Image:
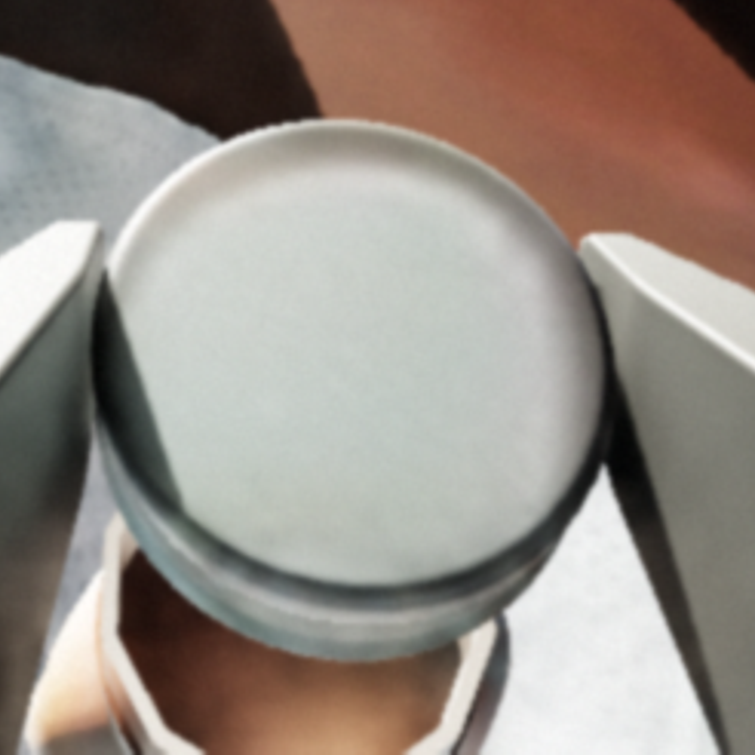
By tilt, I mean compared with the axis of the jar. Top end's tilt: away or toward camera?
toward

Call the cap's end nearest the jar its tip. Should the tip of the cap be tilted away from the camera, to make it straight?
No

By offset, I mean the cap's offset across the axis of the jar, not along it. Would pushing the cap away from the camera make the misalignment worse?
Yes

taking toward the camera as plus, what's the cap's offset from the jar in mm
-9.7 mm
